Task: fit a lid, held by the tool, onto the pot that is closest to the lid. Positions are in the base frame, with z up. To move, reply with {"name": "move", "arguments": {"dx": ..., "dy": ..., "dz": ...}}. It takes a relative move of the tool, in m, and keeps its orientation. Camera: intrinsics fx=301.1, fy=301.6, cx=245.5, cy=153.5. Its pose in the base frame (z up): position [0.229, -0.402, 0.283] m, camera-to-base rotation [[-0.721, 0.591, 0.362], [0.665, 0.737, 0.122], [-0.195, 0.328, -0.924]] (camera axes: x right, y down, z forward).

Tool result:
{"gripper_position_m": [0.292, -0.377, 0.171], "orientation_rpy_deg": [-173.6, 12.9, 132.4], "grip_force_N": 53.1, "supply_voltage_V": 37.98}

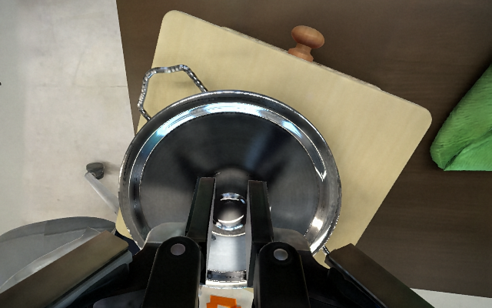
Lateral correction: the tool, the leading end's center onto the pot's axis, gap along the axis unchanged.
{"name": "move", "arguments": {"dx": 0.003, "dy": 0.004, "dz": 0.000}}
